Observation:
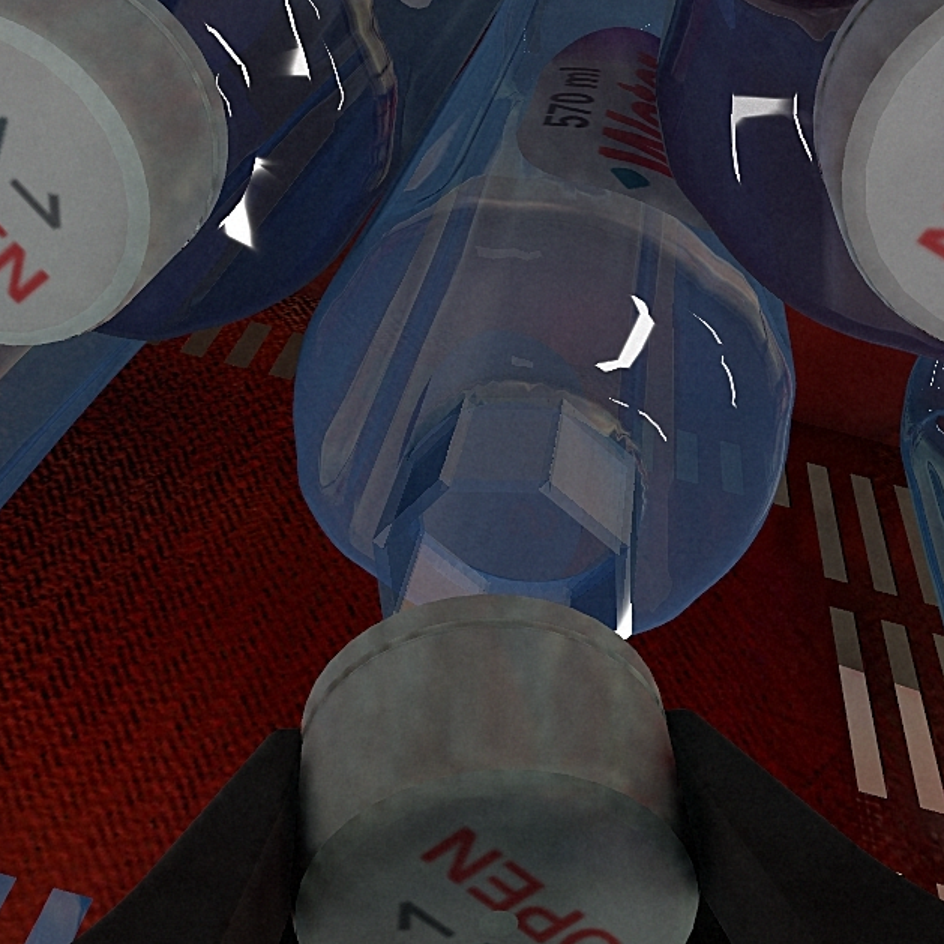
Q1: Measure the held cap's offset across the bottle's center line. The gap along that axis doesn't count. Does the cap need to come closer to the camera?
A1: Yes.
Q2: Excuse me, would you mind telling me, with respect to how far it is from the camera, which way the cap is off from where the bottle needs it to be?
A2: Too far from the camera
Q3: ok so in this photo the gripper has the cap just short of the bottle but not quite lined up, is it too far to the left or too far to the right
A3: too far to the right
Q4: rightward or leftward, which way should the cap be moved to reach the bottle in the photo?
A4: leftward
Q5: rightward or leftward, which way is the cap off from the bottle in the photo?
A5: rightward
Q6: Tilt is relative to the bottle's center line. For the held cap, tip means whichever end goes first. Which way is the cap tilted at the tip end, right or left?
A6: Left
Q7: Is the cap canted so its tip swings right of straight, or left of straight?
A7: Left
